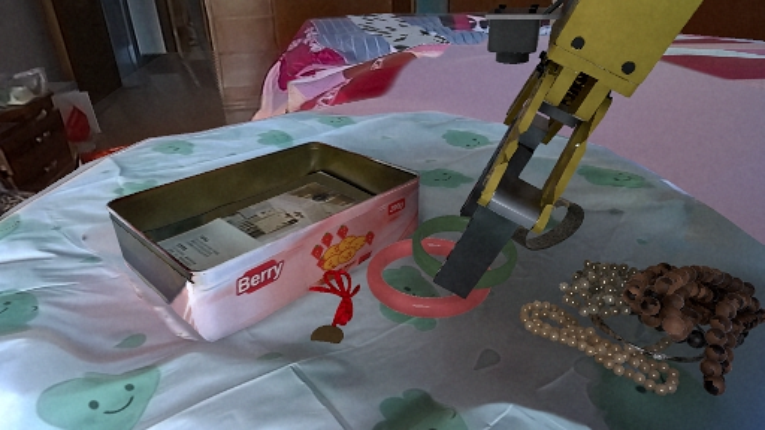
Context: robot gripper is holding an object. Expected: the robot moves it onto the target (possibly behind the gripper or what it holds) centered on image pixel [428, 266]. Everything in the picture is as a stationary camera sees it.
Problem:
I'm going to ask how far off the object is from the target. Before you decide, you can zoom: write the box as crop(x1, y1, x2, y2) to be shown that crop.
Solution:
crop(280, 100, 610, 430)
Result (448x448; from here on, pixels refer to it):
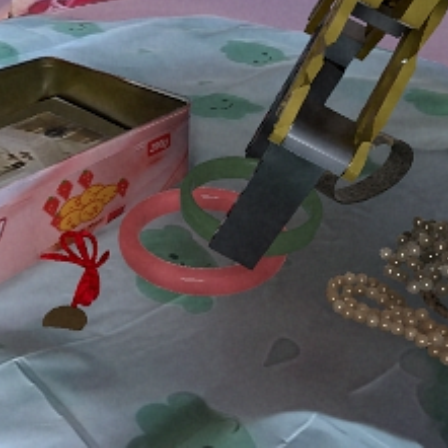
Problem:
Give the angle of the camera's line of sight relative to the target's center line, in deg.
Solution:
57.0
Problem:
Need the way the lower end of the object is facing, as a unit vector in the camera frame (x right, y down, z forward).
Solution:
[-0.09, 0.85, 0.52]
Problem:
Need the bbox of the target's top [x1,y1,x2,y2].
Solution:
[121, 185, 285, 276]
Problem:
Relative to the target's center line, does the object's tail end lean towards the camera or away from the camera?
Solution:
Towards
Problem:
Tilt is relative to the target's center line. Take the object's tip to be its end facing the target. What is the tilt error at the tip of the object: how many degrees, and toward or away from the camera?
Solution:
3.4° away from the camera
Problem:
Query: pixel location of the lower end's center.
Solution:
[247, 213]
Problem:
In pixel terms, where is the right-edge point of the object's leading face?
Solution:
[317, 224]
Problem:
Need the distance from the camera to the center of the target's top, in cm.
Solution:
32.6 cm
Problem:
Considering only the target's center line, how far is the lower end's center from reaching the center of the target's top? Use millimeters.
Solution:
7.4 mm
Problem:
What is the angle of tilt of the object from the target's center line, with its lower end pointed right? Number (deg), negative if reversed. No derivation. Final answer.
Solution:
-6.6
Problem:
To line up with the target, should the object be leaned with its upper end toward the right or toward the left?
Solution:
Its upper end should be leaned toward the left.
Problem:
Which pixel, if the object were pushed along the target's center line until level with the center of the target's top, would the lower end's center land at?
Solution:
[246, 225]
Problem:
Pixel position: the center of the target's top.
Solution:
[202, 225]
